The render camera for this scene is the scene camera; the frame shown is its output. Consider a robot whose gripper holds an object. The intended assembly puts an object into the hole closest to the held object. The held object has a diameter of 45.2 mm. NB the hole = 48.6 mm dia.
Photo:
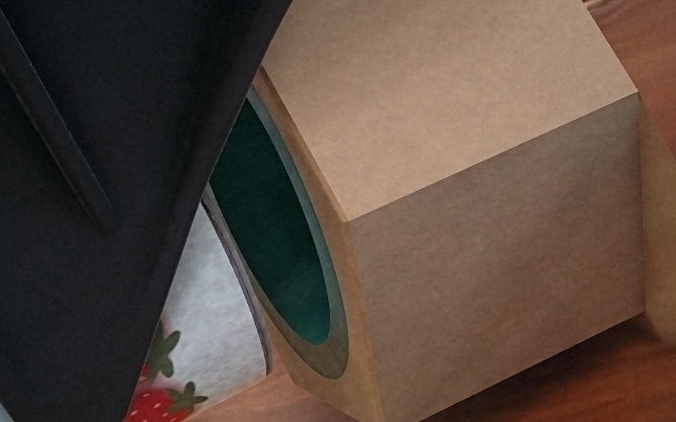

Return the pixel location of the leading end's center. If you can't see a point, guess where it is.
(203, 239)
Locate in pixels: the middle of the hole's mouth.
(252, 196)
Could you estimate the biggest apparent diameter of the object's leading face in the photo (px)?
301 px
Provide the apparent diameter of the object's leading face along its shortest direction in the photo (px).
47 px
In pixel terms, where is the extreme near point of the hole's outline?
(290, 179)
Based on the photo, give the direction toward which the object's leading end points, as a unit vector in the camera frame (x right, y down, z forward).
[0.87, -0.43, 0.23]
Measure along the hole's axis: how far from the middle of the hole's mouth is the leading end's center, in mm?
9.2 mm
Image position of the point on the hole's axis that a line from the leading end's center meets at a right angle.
(196, 221)
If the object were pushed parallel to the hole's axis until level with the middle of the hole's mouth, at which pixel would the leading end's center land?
(259, 215)
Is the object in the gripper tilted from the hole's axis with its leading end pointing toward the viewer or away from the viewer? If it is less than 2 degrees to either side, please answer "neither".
toward
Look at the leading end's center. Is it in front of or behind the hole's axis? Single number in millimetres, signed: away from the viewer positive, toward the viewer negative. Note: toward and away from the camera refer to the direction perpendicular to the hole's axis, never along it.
1.0
